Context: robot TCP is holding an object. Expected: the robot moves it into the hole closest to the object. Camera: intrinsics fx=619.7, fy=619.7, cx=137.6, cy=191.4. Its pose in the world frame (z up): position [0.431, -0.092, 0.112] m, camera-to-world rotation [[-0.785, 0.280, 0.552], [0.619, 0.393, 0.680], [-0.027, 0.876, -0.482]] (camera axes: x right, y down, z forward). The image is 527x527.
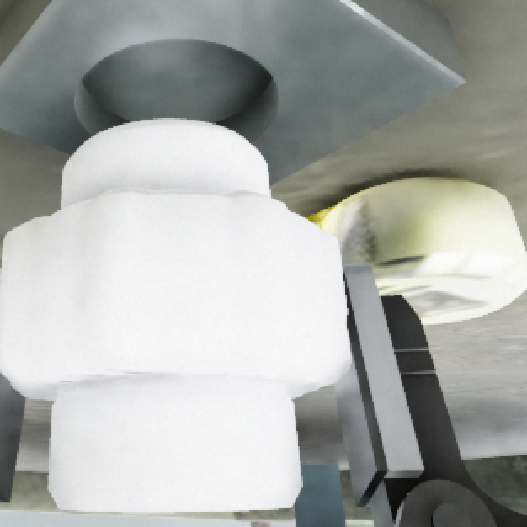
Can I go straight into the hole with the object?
No. Tilt the object's back end 4 degrees toward the viewer, pivoting on its leading end. Shift the object 2.6 mm to the right and 2.1 mm toward the viewer. Then guide it straight in.
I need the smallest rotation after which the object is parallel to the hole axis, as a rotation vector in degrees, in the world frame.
[4, -1, 0]
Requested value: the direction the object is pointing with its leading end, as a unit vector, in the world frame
[-0.01, -0.07, -1.00]
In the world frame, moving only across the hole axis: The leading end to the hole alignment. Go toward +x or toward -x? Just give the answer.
-x
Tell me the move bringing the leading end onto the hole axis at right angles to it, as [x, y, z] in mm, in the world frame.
[-3.3, -0.2, 0.0]
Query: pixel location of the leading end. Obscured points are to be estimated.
(164, 166)
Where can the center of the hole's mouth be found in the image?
(176, 109)
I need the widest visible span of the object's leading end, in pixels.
192 px
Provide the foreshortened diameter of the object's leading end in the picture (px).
90 px
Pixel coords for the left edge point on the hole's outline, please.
(75, 110)
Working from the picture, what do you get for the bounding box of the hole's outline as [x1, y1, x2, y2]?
[74, 39, 279, 162]
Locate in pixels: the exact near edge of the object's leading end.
(163, 115)
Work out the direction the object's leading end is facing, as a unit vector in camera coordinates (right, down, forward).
[-0.01, -0.91, 0.42]
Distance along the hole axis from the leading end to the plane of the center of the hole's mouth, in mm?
13.6 mm
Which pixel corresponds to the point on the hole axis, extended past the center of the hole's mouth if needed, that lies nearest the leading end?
(176, 161)
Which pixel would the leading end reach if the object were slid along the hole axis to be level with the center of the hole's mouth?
(164, 115)
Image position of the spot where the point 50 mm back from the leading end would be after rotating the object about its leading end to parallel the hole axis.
(162, 411)
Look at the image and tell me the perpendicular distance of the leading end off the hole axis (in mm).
3.3 mm
